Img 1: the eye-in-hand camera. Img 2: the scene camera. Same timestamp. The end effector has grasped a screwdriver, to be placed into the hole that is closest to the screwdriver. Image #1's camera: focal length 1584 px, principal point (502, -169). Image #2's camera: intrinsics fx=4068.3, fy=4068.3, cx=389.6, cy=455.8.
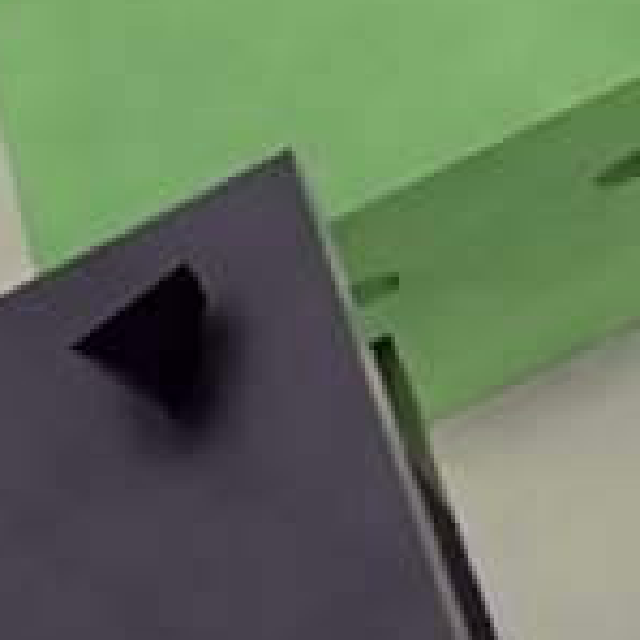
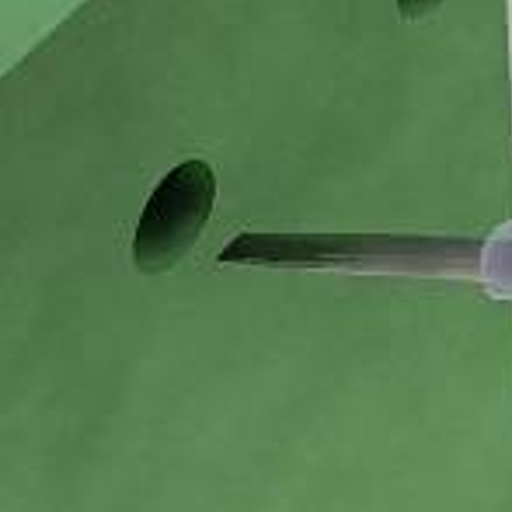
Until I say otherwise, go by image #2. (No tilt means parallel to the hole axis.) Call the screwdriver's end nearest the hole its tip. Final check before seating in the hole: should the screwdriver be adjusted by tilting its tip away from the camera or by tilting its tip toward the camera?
It should be adjusted by tilting its tip 15° toward the camera.
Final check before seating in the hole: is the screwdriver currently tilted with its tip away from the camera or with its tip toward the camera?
It is tilted with its tip 15° away from the camera.
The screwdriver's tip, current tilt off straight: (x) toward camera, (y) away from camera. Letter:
y
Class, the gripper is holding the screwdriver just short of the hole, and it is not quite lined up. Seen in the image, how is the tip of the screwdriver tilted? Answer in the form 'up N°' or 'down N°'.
down 16°
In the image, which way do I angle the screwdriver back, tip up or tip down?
Tip up
